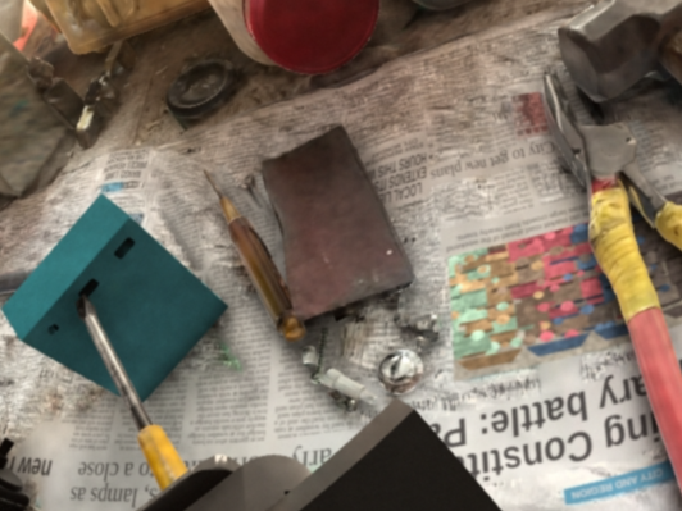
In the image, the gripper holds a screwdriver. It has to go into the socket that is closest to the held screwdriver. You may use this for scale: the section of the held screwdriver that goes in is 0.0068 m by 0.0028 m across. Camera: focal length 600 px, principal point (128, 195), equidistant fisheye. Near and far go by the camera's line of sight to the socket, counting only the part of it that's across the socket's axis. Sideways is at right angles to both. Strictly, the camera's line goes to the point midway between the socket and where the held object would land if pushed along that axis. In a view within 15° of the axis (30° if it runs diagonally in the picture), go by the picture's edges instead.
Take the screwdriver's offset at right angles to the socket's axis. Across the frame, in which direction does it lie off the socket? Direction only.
left
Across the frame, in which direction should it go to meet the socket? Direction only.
right
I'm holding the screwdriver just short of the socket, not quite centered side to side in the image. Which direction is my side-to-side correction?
Rightward.
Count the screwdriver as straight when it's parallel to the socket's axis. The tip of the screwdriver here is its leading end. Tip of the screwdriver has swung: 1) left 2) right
2
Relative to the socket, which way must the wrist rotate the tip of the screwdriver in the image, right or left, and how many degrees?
Left, 7 degrees
